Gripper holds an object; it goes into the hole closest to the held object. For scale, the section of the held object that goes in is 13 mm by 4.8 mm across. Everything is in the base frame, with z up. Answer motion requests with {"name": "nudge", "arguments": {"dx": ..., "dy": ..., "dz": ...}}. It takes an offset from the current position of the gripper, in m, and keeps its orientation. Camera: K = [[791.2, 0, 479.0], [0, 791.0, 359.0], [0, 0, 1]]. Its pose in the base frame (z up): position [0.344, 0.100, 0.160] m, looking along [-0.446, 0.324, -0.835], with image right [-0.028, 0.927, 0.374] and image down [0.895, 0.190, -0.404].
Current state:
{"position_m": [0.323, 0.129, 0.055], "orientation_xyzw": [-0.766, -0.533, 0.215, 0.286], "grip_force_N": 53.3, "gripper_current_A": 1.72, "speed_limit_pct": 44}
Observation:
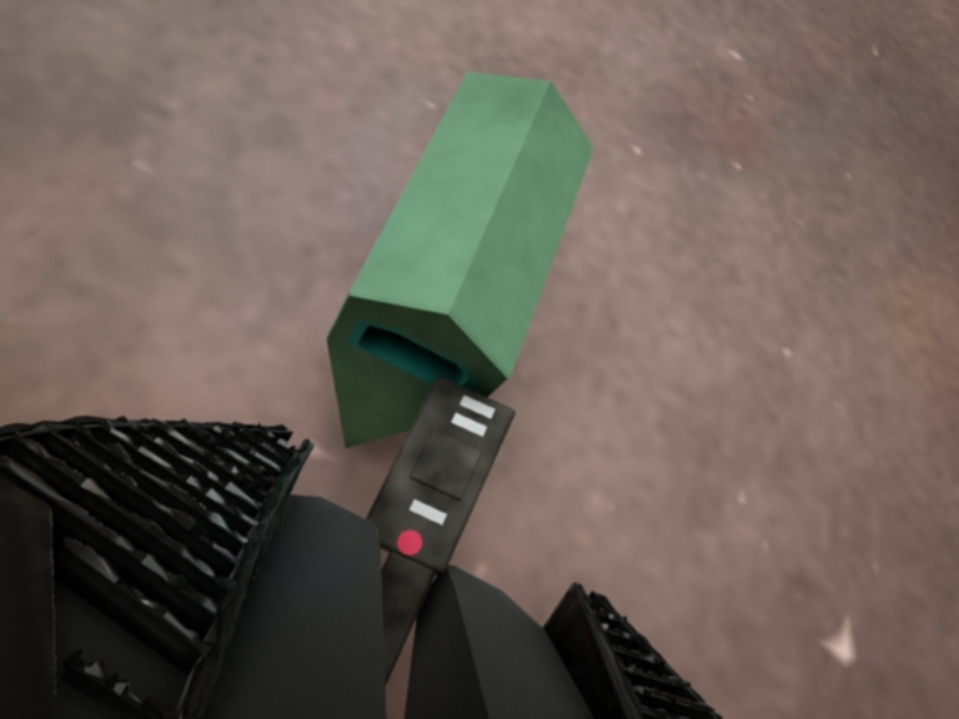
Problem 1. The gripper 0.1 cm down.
{"name": "nudge", "arguments": {"dx": 0.000, "dy": 0.000, "dz": -0.001}}
